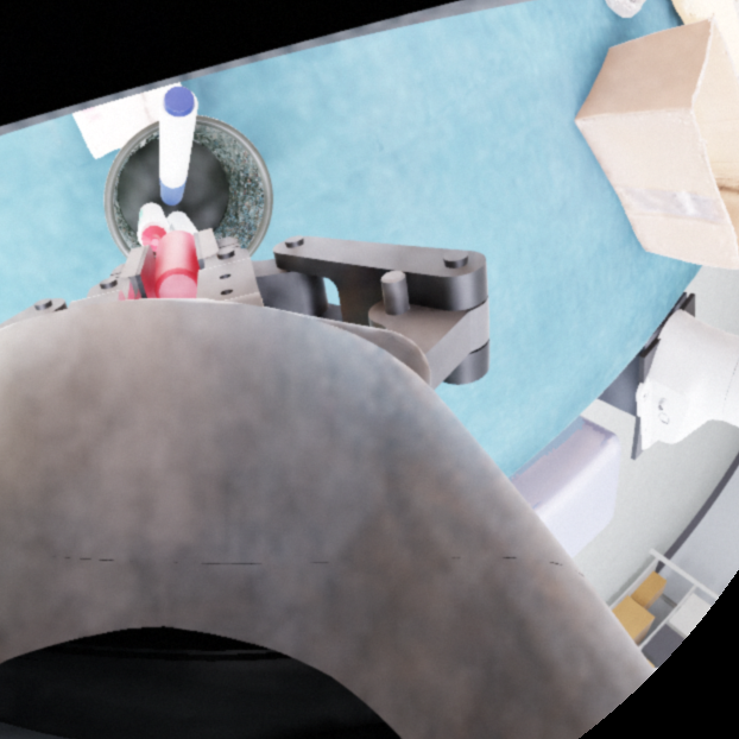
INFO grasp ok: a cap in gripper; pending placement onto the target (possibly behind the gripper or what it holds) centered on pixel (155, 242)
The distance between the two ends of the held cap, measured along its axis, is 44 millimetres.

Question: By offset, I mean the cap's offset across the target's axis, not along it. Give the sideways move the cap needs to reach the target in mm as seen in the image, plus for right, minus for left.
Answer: -7.7 mm
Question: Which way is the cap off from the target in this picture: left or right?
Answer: right
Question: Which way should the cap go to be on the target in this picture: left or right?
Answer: left
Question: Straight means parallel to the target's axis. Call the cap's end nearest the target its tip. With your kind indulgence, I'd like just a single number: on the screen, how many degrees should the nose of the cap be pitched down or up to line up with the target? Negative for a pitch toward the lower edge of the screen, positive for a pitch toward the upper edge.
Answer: -6.6°
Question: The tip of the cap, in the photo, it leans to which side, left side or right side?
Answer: right
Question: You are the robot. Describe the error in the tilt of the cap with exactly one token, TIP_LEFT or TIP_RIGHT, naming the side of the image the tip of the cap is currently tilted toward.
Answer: TIP_RIGHT
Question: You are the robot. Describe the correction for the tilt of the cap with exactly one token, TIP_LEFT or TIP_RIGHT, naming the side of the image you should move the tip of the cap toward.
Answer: TIP_LEFT
